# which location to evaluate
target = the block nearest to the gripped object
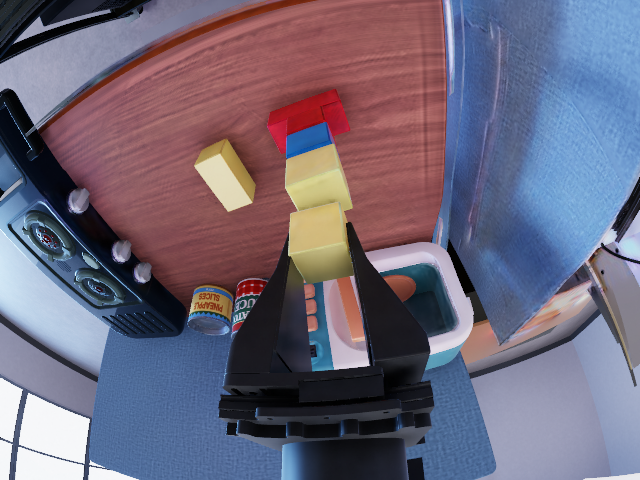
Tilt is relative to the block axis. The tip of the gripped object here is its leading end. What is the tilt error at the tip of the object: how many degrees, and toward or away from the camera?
2° toward the camera

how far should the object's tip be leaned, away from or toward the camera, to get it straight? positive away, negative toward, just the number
+2°

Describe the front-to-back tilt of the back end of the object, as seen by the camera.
Leaning away from the camera

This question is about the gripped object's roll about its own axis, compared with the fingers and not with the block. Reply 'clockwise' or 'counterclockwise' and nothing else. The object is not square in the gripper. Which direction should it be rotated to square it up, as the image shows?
clockwise

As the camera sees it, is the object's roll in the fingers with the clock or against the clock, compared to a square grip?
against the clock

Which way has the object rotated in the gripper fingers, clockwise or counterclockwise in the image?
Counterclockwise

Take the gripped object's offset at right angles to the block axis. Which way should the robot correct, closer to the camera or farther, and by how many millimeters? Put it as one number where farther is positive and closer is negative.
-16.7 mm

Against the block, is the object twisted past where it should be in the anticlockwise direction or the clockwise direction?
clockwise

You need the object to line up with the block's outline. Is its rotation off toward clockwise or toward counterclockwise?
It's off toward clockwise.

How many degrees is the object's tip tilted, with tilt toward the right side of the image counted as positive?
2°

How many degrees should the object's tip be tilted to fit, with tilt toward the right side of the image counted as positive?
-2°
